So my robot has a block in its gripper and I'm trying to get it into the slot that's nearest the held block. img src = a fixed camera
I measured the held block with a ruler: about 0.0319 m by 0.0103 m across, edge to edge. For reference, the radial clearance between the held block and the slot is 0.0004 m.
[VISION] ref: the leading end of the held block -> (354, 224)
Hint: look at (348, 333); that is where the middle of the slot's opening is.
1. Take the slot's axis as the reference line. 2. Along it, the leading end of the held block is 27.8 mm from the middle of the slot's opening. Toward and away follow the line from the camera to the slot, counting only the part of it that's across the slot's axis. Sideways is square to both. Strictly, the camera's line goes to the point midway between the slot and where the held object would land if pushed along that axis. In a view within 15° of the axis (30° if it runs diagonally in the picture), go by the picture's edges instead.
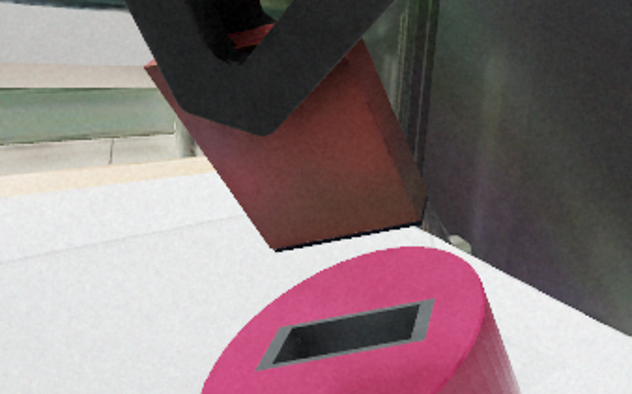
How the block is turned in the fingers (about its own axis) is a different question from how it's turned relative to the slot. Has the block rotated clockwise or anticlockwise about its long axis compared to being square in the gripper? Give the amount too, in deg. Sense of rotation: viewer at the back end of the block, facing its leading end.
1° anticlockwise
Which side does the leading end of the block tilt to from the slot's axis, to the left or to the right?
Right
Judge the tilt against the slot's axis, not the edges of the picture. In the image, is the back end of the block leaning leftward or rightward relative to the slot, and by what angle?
Leftward, 3°
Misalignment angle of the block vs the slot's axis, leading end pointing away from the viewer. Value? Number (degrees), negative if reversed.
5
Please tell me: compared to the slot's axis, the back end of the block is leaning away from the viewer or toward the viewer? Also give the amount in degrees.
5° toward
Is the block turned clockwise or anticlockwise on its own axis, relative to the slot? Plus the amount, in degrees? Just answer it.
0°
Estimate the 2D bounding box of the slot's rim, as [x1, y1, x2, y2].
[271, 304, 420, 364]
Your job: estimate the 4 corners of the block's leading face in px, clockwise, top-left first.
(291, 222), (429, 195), (423, 225), (273, 254)
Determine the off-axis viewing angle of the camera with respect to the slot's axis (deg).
53
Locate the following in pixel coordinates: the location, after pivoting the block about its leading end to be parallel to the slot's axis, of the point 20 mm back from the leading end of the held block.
(315, 142)
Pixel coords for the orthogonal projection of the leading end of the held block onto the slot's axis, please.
(297, 241)
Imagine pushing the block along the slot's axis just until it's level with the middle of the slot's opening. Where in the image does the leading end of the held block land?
(398, 316)
